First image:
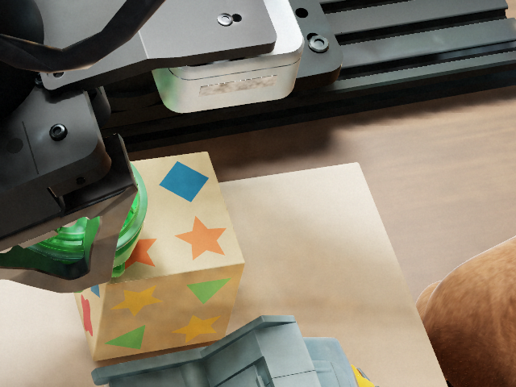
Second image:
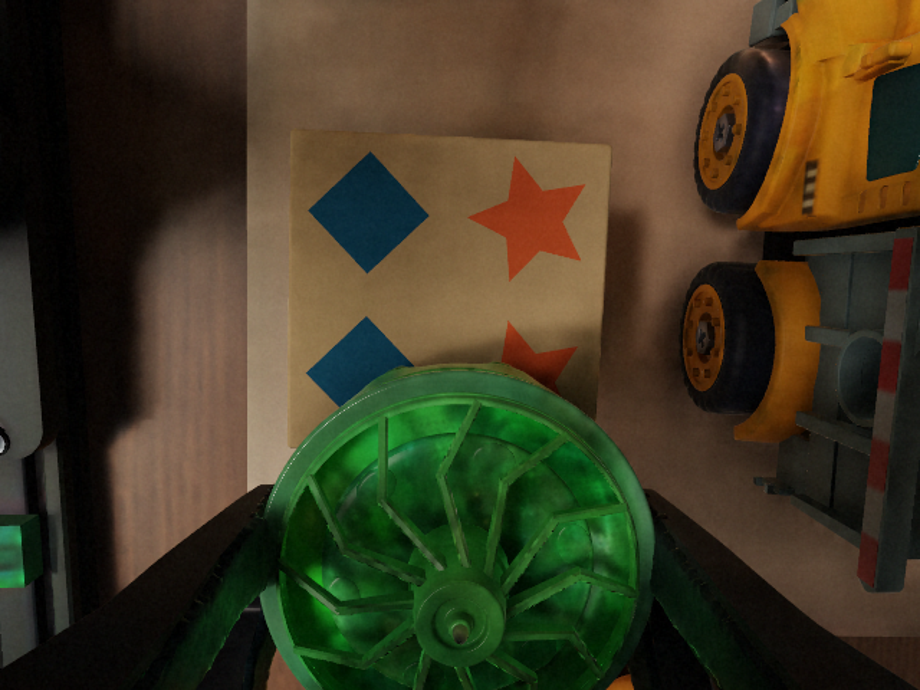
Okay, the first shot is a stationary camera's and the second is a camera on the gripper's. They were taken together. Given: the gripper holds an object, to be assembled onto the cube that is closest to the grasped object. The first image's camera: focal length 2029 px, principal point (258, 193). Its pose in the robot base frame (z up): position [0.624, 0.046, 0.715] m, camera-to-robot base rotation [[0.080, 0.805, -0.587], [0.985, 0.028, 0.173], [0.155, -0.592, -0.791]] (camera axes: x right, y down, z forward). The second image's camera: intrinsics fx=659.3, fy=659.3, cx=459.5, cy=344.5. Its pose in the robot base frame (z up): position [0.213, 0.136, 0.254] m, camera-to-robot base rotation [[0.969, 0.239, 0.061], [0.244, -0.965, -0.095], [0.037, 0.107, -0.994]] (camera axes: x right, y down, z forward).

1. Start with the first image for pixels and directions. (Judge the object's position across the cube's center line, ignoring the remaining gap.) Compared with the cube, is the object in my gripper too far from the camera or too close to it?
It's too close to the camera.

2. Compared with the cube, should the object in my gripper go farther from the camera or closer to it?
It should go farther from the camera.

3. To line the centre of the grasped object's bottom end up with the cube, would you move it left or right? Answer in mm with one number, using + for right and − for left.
+30.0

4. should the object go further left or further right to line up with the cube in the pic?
further right
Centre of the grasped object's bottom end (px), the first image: (66, 233)
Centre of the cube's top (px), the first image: (158, 214)
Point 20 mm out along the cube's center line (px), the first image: (165, 179)
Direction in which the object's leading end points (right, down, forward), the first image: [-0.14, 0.61, 0.78]
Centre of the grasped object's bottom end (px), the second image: (456, 509)
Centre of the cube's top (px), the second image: (447, 298)
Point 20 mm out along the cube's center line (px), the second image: (450, 304)
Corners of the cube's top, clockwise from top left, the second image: (287, 125), (616, 141), (596, 460), (283, 450)
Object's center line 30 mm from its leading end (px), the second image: (459, 604)
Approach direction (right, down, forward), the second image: [-0.04, -0.11, 0.99]
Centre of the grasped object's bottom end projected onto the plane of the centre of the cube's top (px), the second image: (456, 508)
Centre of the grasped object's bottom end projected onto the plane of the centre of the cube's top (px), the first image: (66, 234)
